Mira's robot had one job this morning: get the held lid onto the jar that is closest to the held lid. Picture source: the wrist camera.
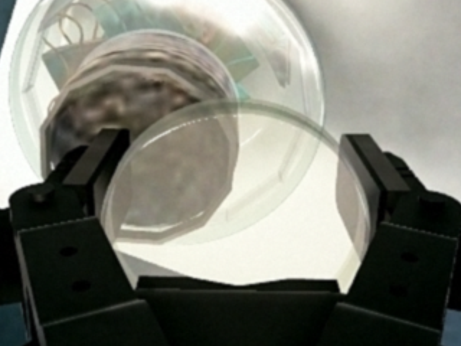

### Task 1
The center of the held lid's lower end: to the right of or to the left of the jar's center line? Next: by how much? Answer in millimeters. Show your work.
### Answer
Leading end at (235, 219), jar at (137, 159)
Gap along the axis ≈ 22.6 mm
Pushed straight on, it lands at (234, 176)
Its miss has a component of 98.4 px right
Scale that way ≈ 3.79 px/mm
Offset = 98.4 / 3.79 = 26.0 mm
So: right, 26.0 mm
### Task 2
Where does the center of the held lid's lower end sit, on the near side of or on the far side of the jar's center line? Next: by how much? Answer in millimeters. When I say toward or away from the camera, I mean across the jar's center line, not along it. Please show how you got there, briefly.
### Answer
Leading end at (235, 219), jar at (137, 159)
Gap along the axis ≈ 22.6 mm
Pushed straight on, it lands at (234, 176)
Its miss has a component of 0.1 px to the far side
Scale that way ≈ 3.44 px/mm
Offset = 0.1 / 3.44 = 0.0 mm
So: 0.0 mm
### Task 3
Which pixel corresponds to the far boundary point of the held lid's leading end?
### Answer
(213, 321)
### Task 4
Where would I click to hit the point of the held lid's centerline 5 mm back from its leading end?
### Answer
(235, 230)
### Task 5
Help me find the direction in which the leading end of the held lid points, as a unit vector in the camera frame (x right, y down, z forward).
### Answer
[-0.01, -0.35, 0.94]
